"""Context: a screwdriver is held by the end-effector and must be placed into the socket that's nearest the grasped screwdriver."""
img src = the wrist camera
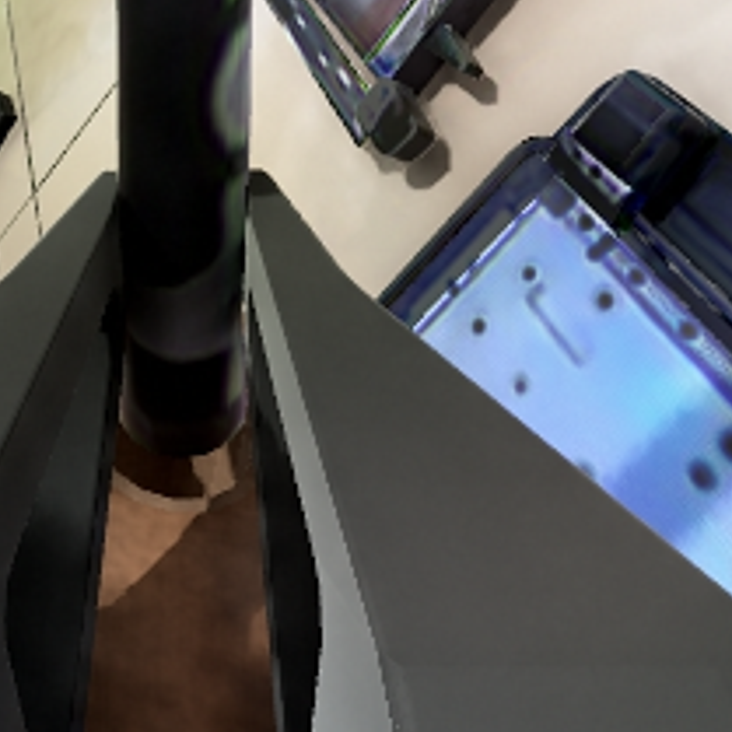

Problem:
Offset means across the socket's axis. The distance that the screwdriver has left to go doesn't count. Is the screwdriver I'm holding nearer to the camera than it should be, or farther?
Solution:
It's nearer than it should be.
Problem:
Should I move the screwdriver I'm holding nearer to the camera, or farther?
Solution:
I should move it farther.
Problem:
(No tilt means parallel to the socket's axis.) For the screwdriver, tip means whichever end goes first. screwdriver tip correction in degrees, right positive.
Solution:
-8
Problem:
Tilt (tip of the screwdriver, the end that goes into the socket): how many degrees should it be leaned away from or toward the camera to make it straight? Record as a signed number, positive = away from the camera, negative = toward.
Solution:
-9°
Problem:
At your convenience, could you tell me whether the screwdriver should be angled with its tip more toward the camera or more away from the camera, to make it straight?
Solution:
Toward
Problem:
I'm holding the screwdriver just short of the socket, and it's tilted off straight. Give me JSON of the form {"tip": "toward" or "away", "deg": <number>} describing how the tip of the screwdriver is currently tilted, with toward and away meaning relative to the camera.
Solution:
{"tip": "away", "deg": 9}
